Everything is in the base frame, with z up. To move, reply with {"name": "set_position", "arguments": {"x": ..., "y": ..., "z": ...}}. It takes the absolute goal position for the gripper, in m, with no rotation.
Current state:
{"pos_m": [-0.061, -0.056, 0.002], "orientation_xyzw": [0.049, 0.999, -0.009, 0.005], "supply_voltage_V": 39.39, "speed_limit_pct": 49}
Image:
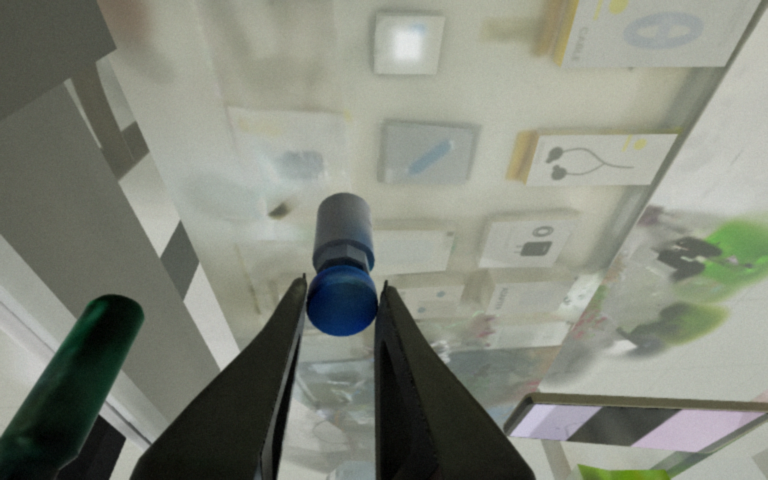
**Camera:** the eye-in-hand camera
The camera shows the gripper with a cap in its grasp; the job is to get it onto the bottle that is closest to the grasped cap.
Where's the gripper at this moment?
[-0.061, -0.056, 0.002]

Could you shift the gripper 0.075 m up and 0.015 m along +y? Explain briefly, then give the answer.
Now at [-0.061, -0.056, 0.002]
Move by [0.000, 0.015, 0.075]
x: -0.061 + 0.000 = -0.061
y: -0.056 + 0.015 = -0.041
z: 0.002 + 0.075 = 0.077
Final answer: {"name": "set_position", "arguments": {"x": -0.061, "y": -0.041, "z": 0.077}}
